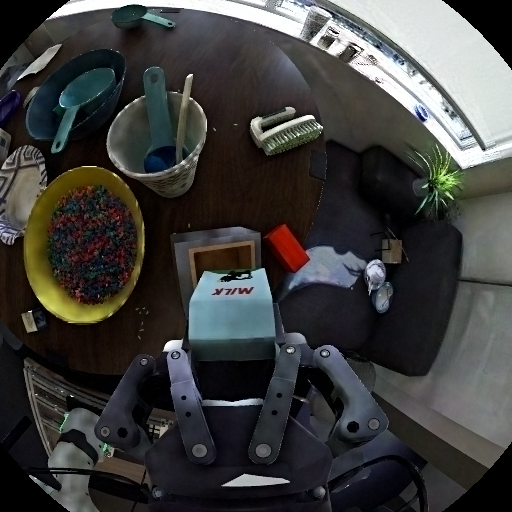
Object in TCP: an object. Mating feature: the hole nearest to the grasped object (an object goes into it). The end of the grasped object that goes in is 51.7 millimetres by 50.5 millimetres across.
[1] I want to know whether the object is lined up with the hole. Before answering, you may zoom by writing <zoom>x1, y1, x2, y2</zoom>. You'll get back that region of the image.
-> <zoom>140, 200, 320, 380</zoom>
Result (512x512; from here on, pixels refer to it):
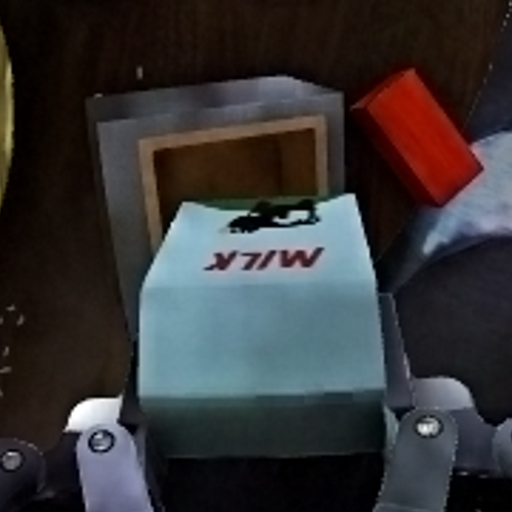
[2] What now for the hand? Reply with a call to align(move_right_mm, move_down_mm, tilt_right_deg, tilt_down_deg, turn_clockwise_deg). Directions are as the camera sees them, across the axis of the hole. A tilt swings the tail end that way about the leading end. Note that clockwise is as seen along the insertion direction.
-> align(0.4, -8.5, 23, -2, 1)
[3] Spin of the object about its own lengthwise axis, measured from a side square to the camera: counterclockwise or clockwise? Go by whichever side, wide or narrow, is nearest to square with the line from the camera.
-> counterclockwise
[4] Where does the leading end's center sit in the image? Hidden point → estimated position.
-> (274, 274)
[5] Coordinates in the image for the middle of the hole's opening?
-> (243, 217)
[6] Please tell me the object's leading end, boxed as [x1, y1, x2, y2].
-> [181, 193, 359, 344]
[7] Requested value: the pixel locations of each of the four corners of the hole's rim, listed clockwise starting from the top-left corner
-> (152, 150), (315, 127), (321, 273), (172, 307)
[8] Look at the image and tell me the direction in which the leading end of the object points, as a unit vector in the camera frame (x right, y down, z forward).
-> [-0.05, -0.28, 0.96]
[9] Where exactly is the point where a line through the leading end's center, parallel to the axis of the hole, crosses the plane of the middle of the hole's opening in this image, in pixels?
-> (243, 240)
